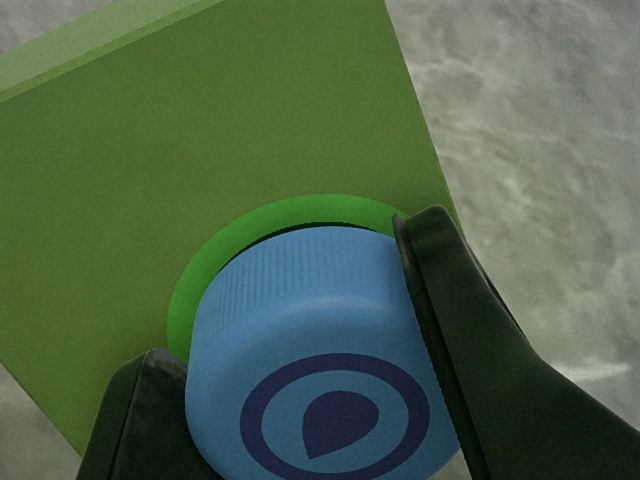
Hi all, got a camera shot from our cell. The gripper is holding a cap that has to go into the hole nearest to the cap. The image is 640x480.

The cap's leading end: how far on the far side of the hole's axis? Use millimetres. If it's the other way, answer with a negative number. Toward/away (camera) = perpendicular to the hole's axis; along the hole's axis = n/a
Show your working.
Leading end at (327, 338), hole at (317, 327)
Gap along the axis ≈ 11.4 mm
Pushed straight in, it lands at (313, 290)
Its miss has a component of 37.4 px toward the camera
Scale that way ≈ 5.82 px/mm
Offset = 37.4 / 5.82 = 6.4 mm
Answer: -6.4
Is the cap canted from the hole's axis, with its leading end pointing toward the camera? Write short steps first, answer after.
If it were straight, the cap would be seen about 38° from end-on
It's seen about 41° from end-on
Its back end leans 41 - 38 = 3° away from the camera, so its leading end points toward the camera
Answer: yes
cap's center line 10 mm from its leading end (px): (332, 397)
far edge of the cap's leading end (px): (351, 427)
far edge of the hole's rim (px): (340, 413)
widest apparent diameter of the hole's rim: 239 px
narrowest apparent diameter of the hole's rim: 192 px
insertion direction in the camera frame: [-0.16, -0.47, 0.87]
